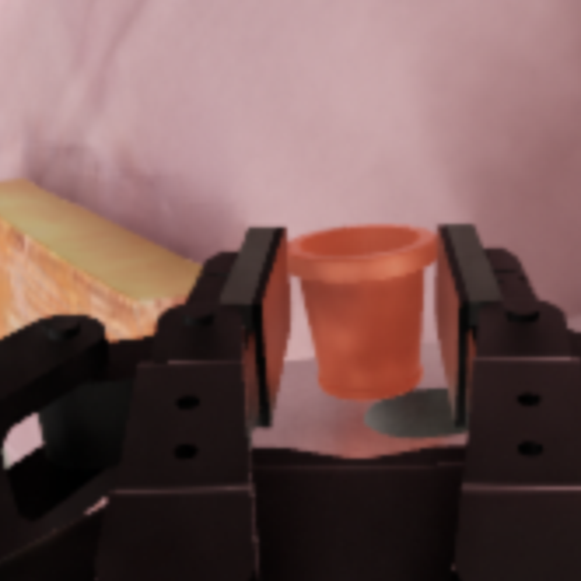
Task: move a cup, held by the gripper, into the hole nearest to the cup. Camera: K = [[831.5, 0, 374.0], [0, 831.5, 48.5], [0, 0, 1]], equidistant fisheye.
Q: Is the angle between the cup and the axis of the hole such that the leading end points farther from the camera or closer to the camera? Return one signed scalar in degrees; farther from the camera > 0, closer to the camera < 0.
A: 3
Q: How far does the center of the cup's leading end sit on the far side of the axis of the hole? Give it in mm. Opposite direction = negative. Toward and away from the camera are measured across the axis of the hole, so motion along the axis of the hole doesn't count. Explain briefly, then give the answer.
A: Leading end at (370, 380), hole at (432, 411)
Gap along the axis ≈ 6.3 mm
Pushed straight in, it lands at (373, 408)
Its miss has a component of 8.0 px farther from the camera
Scale that way ≈ 1.8 px/mm
Offset = 8.0 / 1.8 = 4.4 mm
Final answer: 4.4
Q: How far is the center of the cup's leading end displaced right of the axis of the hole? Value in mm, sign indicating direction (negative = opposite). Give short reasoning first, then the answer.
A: Leading end at (370, 380), hole at (432, 411)
Gap along the axis ≈ 6.3 mm
Pushed straight in, it lands at (373, 408)
Its miss has a component of 58.1 px left
Scale that way ≈ 5.03 px/mm
Offset = 58.1 / 5.03 = 11.6 mm
Final answer: -11.6
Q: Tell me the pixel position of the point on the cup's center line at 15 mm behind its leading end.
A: (365, 311)
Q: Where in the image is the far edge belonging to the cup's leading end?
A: (370, 361)
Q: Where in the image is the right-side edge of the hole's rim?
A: (500, 403)
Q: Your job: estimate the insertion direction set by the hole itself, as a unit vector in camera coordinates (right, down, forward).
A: [0.09, 0.99, -0.06]
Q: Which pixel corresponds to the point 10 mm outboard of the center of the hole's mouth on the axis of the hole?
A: (428, 365)
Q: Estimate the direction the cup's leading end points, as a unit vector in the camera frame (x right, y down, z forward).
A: [0.07, 1.00, 0.00]
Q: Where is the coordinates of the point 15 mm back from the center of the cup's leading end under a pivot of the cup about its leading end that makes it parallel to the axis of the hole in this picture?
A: (363, 310)
